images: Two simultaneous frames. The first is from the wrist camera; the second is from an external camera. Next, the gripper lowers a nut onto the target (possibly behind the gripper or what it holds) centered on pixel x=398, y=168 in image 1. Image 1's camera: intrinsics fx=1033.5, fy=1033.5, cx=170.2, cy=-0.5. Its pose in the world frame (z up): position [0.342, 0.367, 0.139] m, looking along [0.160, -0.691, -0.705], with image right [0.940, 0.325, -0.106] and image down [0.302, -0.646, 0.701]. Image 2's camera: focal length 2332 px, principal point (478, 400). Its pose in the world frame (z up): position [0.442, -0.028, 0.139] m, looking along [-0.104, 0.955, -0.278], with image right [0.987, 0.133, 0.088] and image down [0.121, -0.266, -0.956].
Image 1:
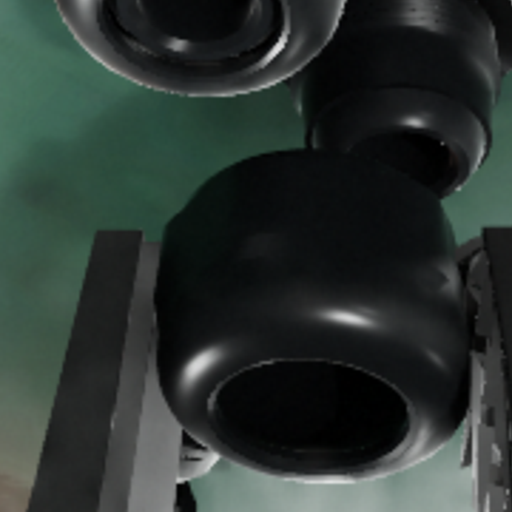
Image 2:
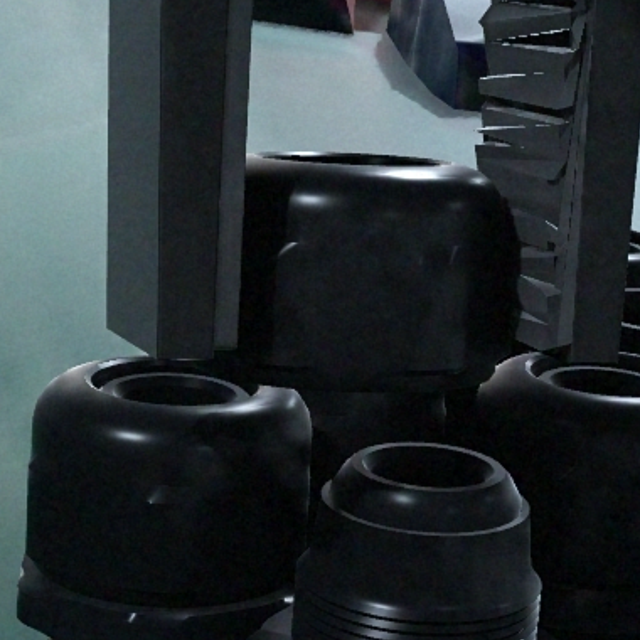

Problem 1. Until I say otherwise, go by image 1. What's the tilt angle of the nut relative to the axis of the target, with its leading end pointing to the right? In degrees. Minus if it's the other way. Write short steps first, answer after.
Leading end at (313, 243)
20 mm back along its center line: (311, 371)
If it were straight, that would be at (311, 382)
The difference has a component of 0.8 px to the right
At about 8.11 px/mm, that's 0.8 / 8.11 = 0.1 mm
Its back end leans asin(0.1 / 20) = 0° that way
So: 0
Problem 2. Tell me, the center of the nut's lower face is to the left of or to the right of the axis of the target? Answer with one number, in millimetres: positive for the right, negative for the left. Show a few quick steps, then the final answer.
Leading end at (313, 243), target at (398, 168)
Gap along the axis ≈ 13.1 mm
Pushed straight on, it lands at (313, 167)
Its miss has a component of 84.7 px to the left
Scale that way ≈ 6.92 px/mm
Offset = 84.7 / 6.92 = 12.2 mm
So: -12.2
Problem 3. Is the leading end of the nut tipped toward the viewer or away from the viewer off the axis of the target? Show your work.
If it were straight, the nut would be seen about 58° from end-on
It's seen about 50° from end-on
Its back end leans 58 - 50 = 8° toward the viewer, so its leading end points away from the viewer
So: Away
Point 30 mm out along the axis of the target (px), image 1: (410, 363)
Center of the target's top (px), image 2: (428, 465)
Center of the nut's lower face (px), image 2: (344, 369)
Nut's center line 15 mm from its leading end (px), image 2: (349, 250)
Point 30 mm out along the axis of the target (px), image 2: (447, 240)
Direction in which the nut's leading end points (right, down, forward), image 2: [-0.05, 0.99, 0.16]
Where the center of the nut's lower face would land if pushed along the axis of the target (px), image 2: (337, 467)
